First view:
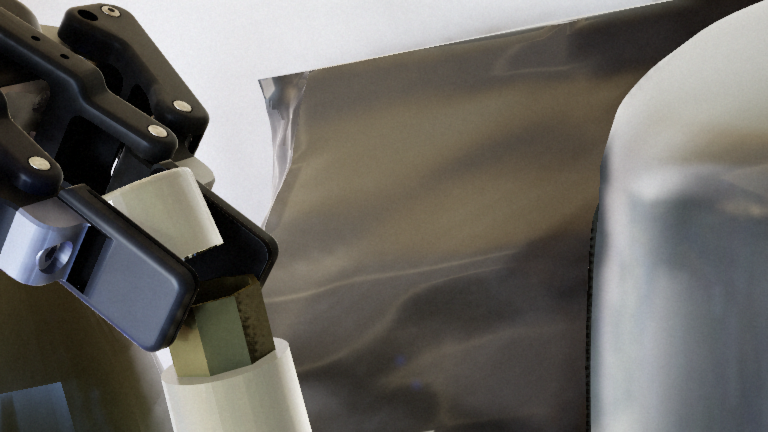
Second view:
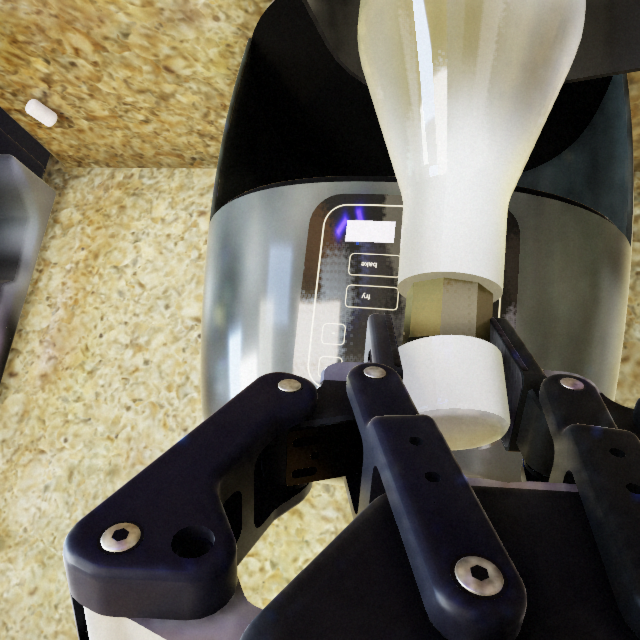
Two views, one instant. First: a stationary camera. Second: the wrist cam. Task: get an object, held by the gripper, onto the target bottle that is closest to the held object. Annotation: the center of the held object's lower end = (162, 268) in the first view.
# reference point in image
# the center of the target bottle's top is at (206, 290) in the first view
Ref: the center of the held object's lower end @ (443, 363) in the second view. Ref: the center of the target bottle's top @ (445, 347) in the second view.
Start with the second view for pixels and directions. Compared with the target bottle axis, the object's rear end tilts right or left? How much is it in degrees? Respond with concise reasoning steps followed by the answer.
Leading end at (443, 363)
10 mm back along its center line: (446, 397)
If it were straight, that would be at (440, 399)
The difference has a component of 5.2 px right
At about 3.89 px/mm, that's 5.2 / 3.89 = 1.3 mm
Its rear end leans asin(1.3 / 10) = 7° that way, so its leading end points left
Answer: 7 deg right

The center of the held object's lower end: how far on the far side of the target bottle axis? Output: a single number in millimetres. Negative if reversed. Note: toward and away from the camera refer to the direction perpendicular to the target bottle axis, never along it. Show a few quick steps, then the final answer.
The second view: leading end at (443, 363), target bottle at (445, 347)
The first view: leading end at (162, 268), target bottle at (206, 290)
Let g be the gap along the axis, d the offset away from the second view's camera, and s the offset to the right in the second view
s ≈ -0.4 mm
In the second view it looks 4.4 mm out along the axis: 0.97 g + 0.26 d = 4.4
In the first view it looks -8.6 mm across the axis (right is positive): 0.89 d + 0.45 s = -8.6
Solving: g = 7.1 mm, d = -9.5 mm
Answer: -9.5

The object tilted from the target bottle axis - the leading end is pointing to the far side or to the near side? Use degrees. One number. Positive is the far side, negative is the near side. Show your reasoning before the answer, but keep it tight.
If it were straight, the object would be seen about 77° from end-on
It's seen about 63° from end-on
Its rear end leans 77 - 63 = 14° to the near side, so its leading end points to the far side
Answer: 14
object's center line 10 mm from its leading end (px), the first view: (146, 228)
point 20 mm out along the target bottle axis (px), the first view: (185, 208)
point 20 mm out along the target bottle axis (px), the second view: (441, 415)
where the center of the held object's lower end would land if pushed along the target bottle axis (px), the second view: (444, 338)
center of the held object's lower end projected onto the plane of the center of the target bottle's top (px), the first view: (170, 296)

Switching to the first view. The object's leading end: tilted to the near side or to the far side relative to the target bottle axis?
near side

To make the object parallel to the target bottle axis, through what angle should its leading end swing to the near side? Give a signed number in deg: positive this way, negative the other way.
-13
